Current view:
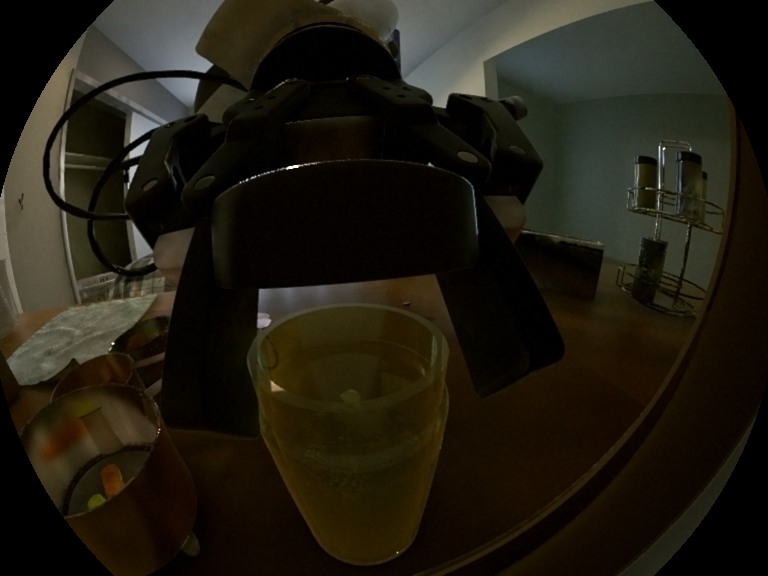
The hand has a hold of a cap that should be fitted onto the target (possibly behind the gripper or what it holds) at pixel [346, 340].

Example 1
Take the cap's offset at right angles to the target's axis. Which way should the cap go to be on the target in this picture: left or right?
left
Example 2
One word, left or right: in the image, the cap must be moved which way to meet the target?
left
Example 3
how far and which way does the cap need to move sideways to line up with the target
0.7 mm left
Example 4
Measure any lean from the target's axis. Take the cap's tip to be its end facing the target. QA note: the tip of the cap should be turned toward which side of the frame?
Left
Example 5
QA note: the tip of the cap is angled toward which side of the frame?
Right
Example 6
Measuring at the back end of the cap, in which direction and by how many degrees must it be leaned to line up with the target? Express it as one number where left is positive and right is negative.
-3°
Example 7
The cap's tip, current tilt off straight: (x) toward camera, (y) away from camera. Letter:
x
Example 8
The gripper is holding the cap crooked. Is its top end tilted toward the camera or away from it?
away
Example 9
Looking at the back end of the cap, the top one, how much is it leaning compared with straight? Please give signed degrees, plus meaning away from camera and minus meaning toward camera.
+12°
